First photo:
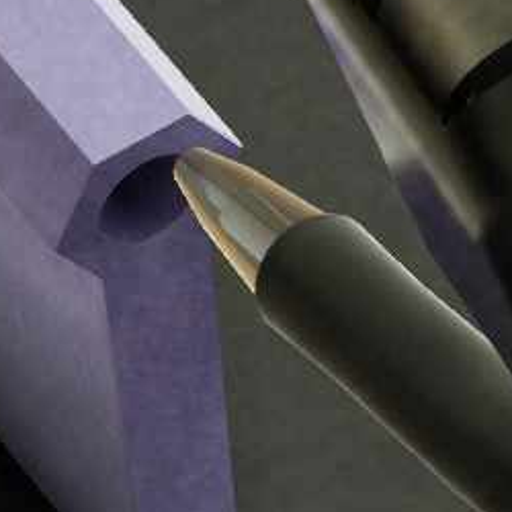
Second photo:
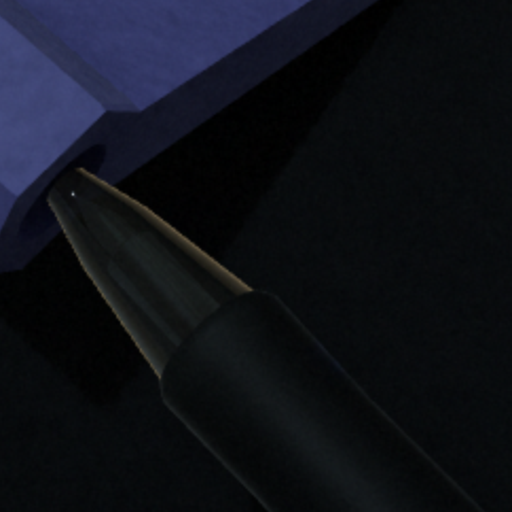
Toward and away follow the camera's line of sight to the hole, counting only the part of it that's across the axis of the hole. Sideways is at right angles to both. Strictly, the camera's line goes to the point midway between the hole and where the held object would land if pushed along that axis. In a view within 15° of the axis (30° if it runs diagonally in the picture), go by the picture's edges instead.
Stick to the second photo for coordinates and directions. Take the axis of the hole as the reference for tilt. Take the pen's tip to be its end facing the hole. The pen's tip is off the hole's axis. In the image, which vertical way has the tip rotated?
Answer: Up
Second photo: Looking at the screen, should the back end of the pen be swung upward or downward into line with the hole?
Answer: upward
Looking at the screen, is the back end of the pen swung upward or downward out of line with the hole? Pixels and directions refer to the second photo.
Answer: downward
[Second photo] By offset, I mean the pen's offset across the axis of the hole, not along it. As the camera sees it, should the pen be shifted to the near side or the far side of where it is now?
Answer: the far side
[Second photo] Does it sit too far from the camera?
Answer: No.
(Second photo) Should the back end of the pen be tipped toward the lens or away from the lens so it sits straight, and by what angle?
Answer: Away from the lens, 8.9°
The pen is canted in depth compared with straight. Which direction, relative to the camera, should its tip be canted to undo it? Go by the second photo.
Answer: Toward the camera
